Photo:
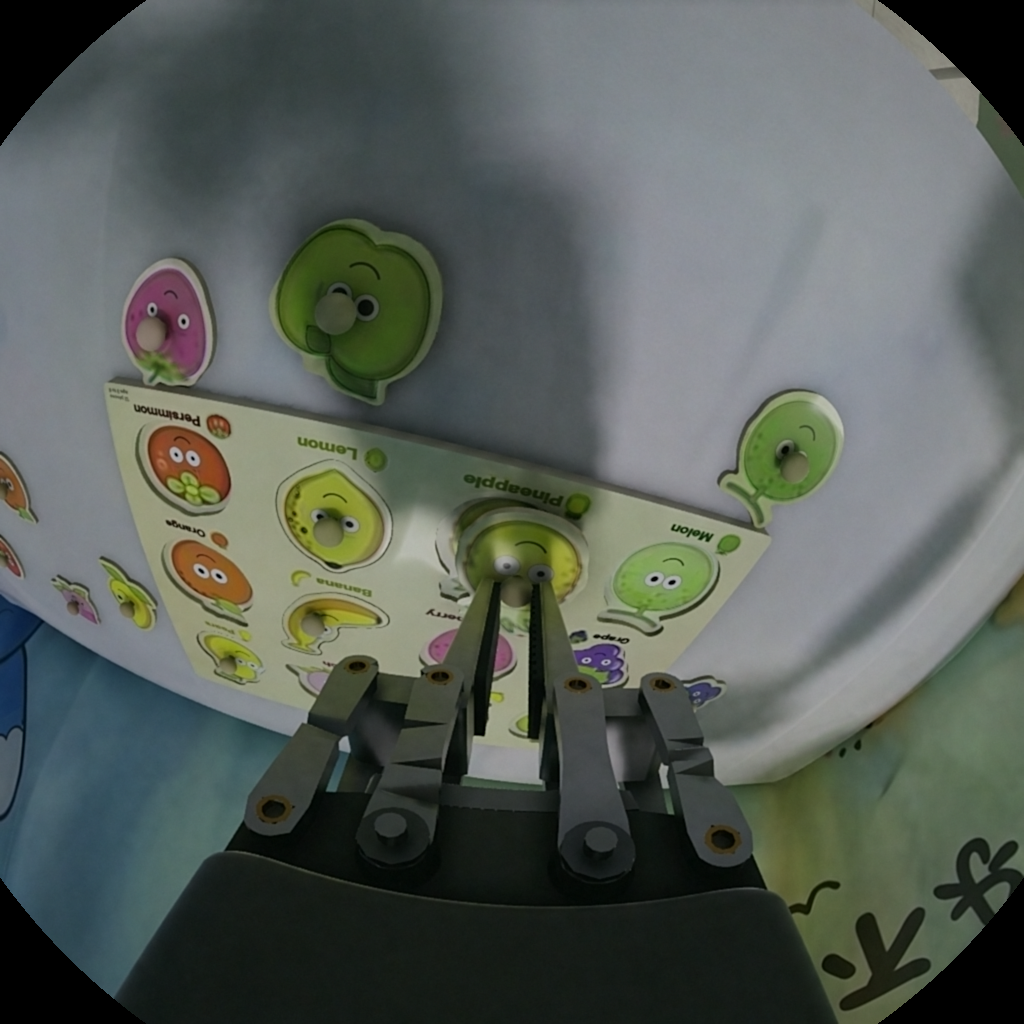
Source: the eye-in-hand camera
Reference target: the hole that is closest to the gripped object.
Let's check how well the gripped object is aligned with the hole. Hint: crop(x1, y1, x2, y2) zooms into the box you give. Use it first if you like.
crop(360, 430, 680, 750)
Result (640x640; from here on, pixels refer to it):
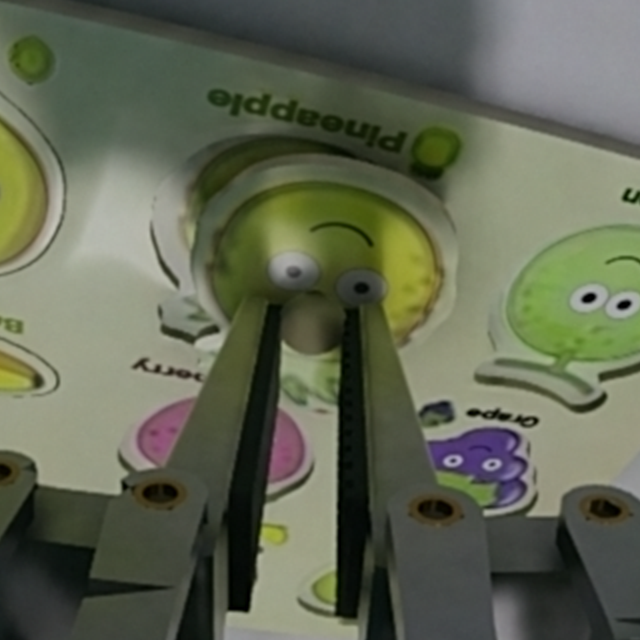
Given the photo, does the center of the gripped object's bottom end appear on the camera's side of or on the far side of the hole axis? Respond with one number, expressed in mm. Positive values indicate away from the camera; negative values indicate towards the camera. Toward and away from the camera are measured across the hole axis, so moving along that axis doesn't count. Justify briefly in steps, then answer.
Leading end at [317, 293], hole at [271, 266]
Gap along the axis ≈ 9.8 mm
Pushed straight in, it lands at [316, 258]
Its miss has a component of 7.8 px towards the camera
Scale that way ≈ 3.64 px/mm
Offset = 7.8 / 3.64 = 2.1 mm
Answer: -2.1
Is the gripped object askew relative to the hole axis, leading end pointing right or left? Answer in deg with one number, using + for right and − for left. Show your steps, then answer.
Leading end at [317, 293]
10 mm back along its center line: [314, 329]
If it were straight, that would be at [317, 331]
The difference has a component of 3.4 px left
At about 5.46 px/mm, that's 3.4 / 5.46 = 0.6 mm
Its back end leans asin(0.6 / 10) = 3° that way, so its leading end points right
Answer: 3
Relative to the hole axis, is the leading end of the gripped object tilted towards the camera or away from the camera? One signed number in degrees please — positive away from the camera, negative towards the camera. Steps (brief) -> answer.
Leading end at [317, 293]
10 mm back along its center line: [314, 329]
If it were straight, that would be at [317, 331]
The difference has a component of 1.7 px towards the camera
At about 3.68 px/mm, that's 1.7 / 3.68 = 0.5 mm
Its back end leans asin(0.5 / 10) = 3° that way, so its leading end points away from the camera
Answer: 3
